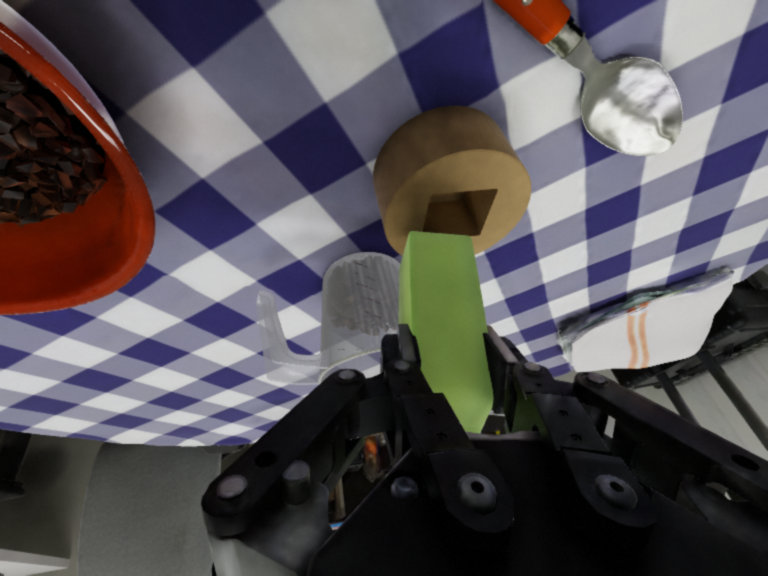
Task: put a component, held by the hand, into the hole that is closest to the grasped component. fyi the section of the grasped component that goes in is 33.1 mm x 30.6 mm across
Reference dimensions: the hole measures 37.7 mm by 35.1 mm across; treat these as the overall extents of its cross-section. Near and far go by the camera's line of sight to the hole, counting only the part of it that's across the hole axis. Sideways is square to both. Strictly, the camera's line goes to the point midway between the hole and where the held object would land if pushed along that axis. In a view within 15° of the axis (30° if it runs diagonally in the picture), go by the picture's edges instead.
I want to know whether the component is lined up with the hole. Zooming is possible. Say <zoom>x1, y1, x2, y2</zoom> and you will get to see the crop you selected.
<zoom>280, 110, 560, 390</zoom>
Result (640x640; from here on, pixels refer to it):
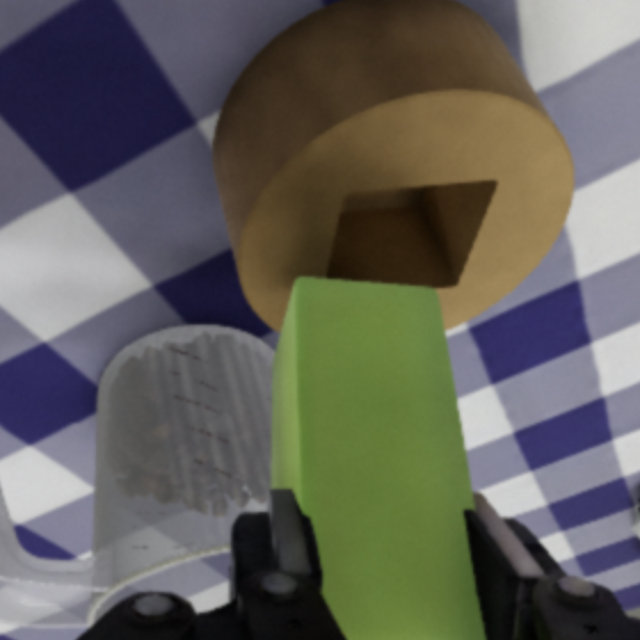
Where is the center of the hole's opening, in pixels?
(405,242)
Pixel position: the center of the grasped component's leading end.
(350,320)
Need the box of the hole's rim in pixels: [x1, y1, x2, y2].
[321, 179, 499, 299]
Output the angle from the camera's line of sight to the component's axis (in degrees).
51
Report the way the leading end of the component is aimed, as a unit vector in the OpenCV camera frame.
[0.00, -0.83, 0.56]
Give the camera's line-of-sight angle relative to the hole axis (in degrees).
48
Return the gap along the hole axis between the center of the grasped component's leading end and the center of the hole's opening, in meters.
0.0192
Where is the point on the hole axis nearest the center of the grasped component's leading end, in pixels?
(429,300)
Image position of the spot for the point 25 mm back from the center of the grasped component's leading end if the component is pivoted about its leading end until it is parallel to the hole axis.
(379,406)
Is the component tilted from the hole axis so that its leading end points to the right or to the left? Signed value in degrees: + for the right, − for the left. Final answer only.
10
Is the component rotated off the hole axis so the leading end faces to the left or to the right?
Right
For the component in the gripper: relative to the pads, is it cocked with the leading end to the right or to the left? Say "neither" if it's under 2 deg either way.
neither
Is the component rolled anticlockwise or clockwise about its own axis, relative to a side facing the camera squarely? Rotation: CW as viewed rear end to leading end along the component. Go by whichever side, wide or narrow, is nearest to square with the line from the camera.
Clockwise
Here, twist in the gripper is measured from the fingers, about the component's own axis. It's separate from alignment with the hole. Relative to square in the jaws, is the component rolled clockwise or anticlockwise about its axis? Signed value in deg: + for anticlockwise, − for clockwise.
-5
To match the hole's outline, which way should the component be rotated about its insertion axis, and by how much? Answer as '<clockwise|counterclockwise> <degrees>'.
counterclockwise 5
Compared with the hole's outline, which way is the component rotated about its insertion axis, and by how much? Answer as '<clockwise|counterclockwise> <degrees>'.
clockwise 5
